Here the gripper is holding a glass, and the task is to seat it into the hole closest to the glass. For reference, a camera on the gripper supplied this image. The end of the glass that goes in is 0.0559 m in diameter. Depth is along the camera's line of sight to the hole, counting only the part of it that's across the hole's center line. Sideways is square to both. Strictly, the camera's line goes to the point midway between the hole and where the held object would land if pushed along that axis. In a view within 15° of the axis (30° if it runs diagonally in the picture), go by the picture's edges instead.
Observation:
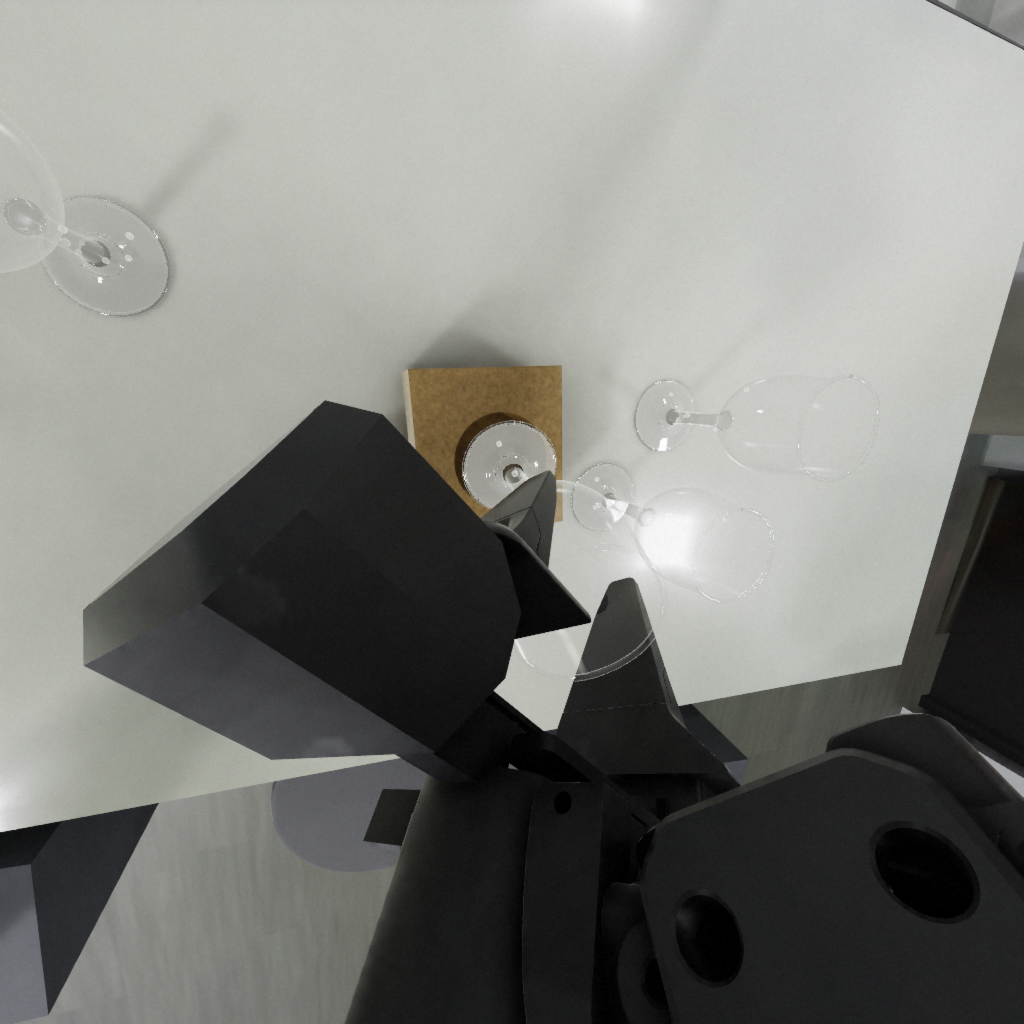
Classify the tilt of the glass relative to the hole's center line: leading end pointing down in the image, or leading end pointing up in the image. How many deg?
Up, 12°
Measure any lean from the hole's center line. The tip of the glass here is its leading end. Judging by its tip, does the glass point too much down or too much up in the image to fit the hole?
up
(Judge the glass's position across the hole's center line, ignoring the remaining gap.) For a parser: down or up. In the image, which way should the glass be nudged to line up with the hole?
up
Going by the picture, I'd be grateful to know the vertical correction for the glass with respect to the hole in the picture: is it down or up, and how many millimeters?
Up, 1.2 mm
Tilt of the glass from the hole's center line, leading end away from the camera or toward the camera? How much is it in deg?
Away, 1°
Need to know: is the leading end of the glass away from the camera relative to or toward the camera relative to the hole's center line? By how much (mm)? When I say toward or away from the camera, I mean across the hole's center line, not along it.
Away, 3.2 mm
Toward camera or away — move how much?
3.2 mm toward the camera.
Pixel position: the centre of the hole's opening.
(501, 460)
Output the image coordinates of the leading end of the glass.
(509, 467)
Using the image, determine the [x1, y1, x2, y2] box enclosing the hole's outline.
[454, 412, 546, 507]
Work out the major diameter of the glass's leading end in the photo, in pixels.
96 px
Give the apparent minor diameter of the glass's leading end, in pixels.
89 px
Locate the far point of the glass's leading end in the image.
(548, 487)
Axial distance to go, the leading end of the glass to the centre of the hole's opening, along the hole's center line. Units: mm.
9.0 mm
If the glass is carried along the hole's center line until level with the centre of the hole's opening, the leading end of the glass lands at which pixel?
(505, 465)
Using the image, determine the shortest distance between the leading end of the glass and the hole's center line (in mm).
3.4 mm
